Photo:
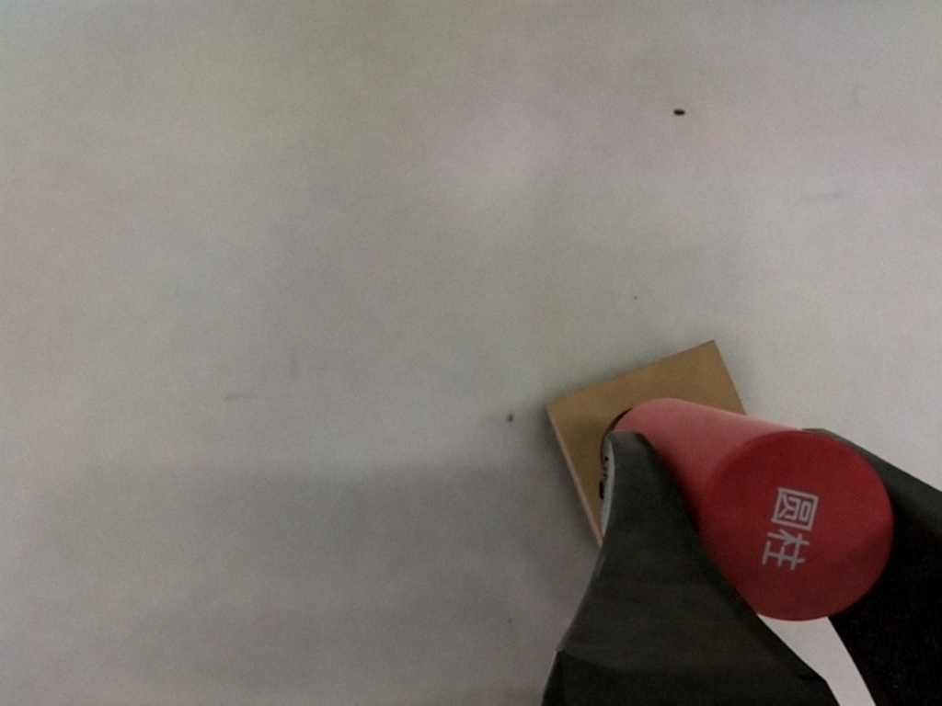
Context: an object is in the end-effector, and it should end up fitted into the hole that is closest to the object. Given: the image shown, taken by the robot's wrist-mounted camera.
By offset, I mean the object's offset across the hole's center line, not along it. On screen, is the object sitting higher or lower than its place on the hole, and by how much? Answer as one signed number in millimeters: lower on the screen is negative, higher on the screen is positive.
+1.7 mm
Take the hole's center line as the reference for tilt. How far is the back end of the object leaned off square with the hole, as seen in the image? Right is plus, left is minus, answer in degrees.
4°
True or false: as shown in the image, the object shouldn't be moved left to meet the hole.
True
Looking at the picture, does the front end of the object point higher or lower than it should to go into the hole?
higher
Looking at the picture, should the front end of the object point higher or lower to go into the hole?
lower
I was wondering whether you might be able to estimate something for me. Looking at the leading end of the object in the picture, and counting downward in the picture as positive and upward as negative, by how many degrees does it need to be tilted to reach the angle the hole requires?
+7°
